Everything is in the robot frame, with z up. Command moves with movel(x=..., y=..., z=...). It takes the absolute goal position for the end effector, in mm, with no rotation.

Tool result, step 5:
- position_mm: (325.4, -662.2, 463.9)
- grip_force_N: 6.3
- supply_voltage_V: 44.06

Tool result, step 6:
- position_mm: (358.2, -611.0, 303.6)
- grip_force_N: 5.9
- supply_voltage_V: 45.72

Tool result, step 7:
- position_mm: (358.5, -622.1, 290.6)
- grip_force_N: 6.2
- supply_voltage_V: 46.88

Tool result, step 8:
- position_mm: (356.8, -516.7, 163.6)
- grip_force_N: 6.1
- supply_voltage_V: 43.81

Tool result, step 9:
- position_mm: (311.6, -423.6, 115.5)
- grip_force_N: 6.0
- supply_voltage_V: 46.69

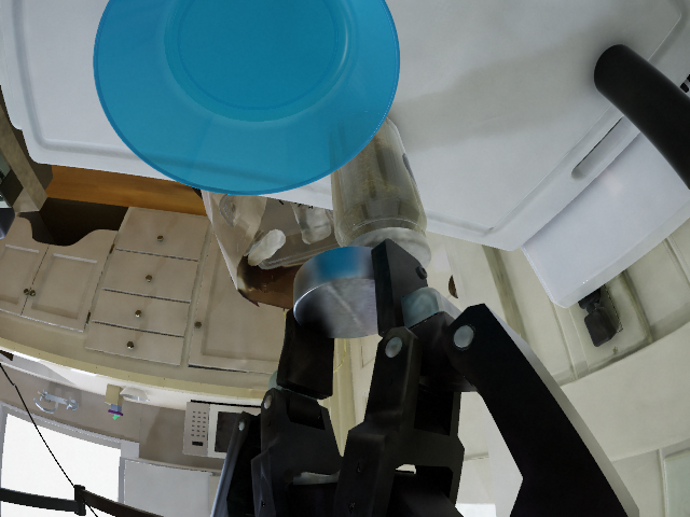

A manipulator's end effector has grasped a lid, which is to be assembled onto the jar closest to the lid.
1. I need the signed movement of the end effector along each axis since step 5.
(-13.8, 238.6, -348.4)
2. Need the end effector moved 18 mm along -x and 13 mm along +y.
movel(x=293.6, y=-410.6, z=115.5)
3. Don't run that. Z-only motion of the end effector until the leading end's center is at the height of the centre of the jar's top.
movel(x=311.6, y=-423.6, z=107.6)
